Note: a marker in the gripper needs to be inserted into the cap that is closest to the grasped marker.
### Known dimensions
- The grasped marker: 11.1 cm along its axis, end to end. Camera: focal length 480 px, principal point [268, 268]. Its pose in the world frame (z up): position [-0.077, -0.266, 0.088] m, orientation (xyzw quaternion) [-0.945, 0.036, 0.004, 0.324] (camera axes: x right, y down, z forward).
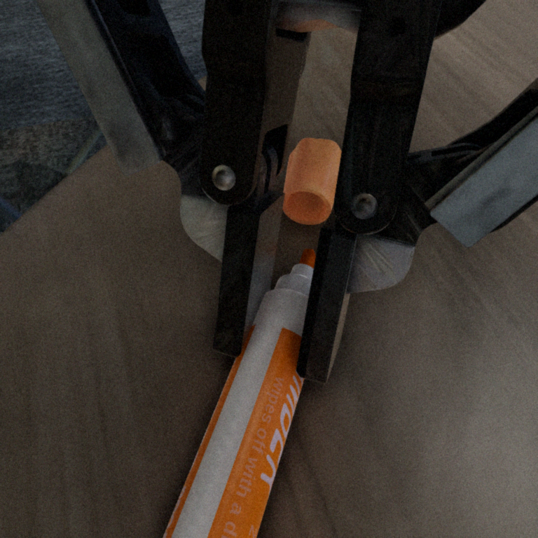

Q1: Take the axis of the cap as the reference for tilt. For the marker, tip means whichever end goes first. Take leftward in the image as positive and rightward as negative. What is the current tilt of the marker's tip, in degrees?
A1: -5°

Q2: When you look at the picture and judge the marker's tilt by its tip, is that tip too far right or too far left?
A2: The tip is too far right.

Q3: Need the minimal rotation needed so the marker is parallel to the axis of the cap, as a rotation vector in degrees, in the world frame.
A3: [0, 0, 5]

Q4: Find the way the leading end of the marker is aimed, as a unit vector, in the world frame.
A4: [0.37, 0.93, 0.00]

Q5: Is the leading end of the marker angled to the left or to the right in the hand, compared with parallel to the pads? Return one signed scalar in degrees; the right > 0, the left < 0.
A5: 0

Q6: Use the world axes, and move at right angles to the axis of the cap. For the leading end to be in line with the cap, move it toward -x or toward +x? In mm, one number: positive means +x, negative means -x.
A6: -4.4

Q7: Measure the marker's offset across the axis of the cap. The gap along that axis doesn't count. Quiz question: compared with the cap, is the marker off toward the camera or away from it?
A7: Away from it
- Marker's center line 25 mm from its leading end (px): [285, 323]
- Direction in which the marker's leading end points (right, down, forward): [0.31, -0.76, 0.58]
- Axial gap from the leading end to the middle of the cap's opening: 16.2 mm
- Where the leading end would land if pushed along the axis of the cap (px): [320, 214]
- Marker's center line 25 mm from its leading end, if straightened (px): [293, 325]
